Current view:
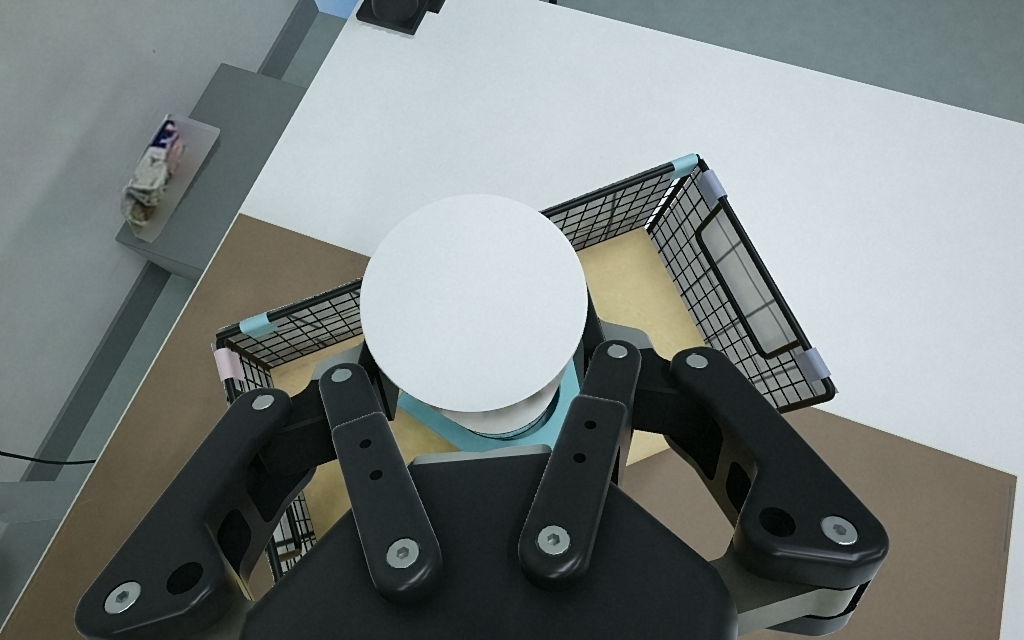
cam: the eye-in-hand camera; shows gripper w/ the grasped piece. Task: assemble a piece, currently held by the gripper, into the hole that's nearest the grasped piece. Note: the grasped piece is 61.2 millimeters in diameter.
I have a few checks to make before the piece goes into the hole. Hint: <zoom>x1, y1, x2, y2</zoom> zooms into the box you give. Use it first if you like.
<zoom>300, 180, 610, 490</zoom>
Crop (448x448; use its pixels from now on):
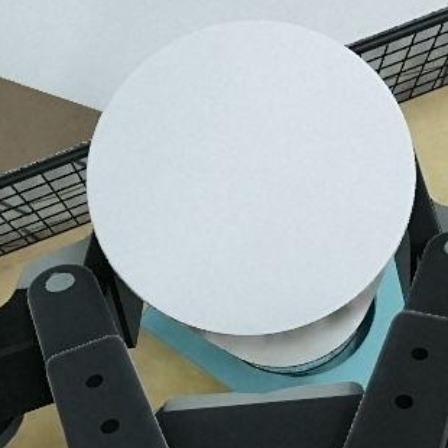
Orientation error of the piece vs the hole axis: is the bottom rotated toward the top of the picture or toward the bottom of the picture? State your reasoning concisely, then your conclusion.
Bottom at (288, 295)
50 mm back along its center line: (282, 277)
If it were straight, that would be at (281, 271)
The difference has a component of 6.4 px toward the bottom of the picture
At about 2.95 px/mm, that's 6.4 / 2.95 = 2.2 mm
Its upper end leans asin(2.2 / 50) = 3° that way, so its bottom points toward the top of the picture
Answer: up
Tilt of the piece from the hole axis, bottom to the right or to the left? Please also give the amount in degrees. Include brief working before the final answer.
Bottom at (288, 295)
50 mm back along its center line: (282, 277)
If it were straight, that would be at (281, 271)
The difference has a component of 0.7 px to the right
At about 2.99 px/mm, that's 0.7 / 2.99 = 0.2 mm
Its upper end leans asin(0.2 / 50) = 0° that way
Answer: 0 degrees
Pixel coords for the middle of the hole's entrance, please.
(298, 297)
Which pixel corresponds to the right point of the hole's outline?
(376, 296)
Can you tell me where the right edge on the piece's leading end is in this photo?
(365, 295)
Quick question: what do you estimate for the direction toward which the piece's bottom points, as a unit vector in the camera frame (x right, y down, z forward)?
[0.01, 0.24, 0.97]
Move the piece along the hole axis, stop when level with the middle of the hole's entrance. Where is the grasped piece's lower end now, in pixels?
(289, 300)
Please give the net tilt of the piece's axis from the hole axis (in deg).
2
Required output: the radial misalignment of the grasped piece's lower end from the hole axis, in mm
4.0
